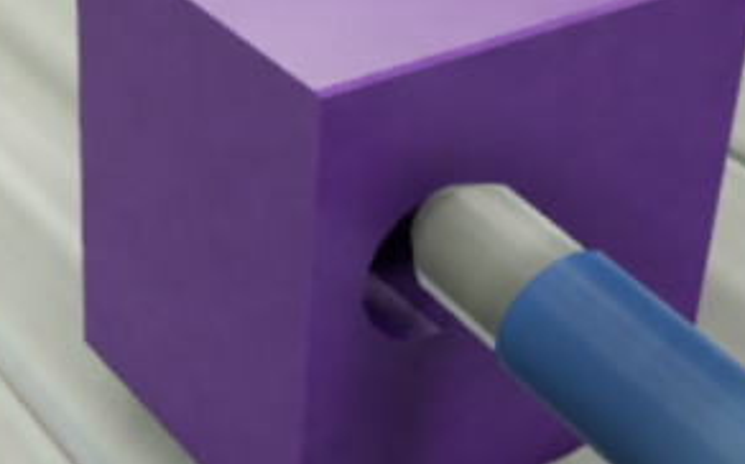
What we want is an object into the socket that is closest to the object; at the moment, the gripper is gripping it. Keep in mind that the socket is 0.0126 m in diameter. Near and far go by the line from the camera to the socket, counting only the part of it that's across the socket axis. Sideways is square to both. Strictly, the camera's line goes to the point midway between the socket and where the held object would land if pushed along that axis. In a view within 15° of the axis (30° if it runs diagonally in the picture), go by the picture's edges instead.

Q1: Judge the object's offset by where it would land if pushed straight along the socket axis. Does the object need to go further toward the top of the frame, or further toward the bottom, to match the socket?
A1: Further toward the bottom
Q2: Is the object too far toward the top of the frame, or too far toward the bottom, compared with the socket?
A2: Too far toward the top
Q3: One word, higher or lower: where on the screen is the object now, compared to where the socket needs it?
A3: higher
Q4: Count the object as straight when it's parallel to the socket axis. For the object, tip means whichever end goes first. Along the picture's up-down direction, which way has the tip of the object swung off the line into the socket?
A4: Upward
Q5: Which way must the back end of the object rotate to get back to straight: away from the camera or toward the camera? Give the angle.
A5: Toward the camera, 5°
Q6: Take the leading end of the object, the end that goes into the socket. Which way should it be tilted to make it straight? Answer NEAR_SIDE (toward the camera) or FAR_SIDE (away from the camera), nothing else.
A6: FAR_SIDE
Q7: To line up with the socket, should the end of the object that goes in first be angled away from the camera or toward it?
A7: away
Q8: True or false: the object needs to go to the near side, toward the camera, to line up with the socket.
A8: False
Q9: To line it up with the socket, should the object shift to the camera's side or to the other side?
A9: the other side
